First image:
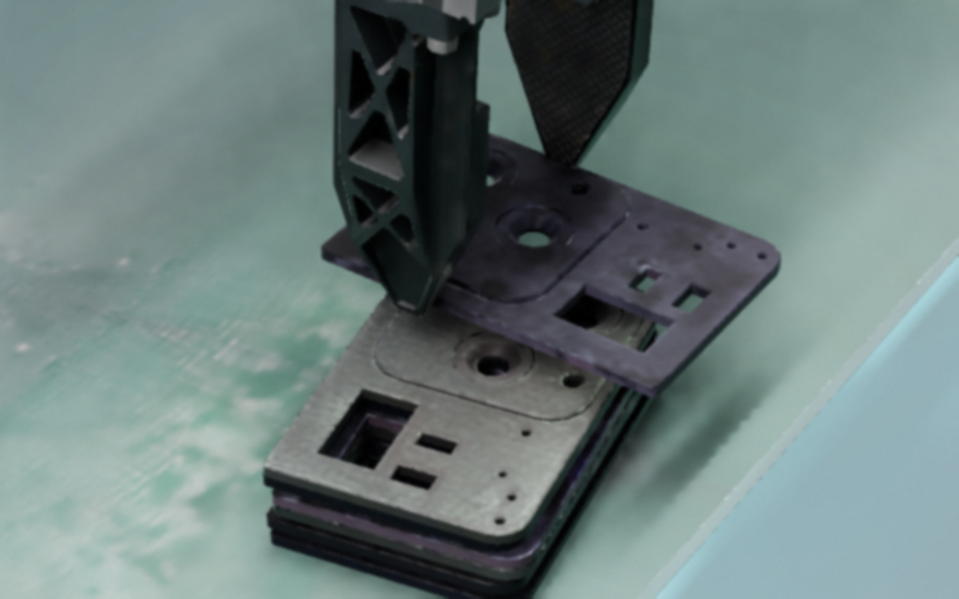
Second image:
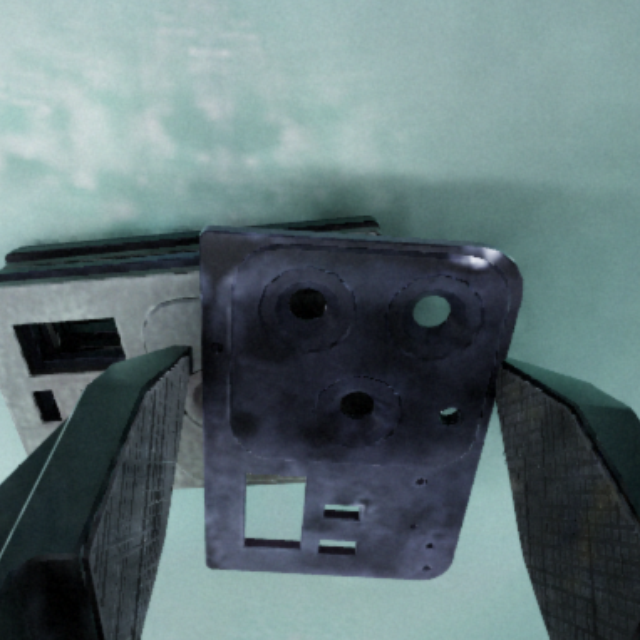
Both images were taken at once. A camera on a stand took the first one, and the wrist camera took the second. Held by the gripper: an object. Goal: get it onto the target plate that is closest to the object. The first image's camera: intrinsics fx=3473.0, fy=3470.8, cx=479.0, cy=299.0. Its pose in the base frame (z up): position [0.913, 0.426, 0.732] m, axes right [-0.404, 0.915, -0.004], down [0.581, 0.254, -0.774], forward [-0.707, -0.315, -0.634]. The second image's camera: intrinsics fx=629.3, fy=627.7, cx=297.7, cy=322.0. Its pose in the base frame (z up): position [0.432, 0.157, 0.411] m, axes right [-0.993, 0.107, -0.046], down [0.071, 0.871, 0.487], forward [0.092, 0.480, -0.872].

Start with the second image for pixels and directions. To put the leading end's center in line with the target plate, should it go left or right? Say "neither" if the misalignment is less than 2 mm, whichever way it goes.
Left
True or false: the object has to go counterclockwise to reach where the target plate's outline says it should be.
True.
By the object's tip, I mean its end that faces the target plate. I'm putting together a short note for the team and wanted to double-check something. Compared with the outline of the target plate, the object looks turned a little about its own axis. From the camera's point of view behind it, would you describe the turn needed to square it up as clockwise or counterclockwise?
Counterclockwise
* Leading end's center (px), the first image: (555, 258)
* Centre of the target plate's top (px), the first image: (514, 329)
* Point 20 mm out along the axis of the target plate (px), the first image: (515, 246)
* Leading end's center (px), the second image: (343, 427)
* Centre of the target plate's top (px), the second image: (266, 399)
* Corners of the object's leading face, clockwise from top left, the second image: (201, 224), (530, 245), (445, 573), (207, 560)
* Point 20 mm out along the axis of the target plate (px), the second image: (255, 472)
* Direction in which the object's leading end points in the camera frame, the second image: [0.02, -0.49, 0.87]
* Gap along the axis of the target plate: 7 mm
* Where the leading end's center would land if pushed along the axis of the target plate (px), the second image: (342, 404)
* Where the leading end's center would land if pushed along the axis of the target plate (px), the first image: (554, 287)
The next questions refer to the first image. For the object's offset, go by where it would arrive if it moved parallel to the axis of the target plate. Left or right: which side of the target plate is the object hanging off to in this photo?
right
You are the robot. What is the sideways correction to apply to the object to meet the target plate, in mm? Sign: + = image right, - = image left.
-8 mm
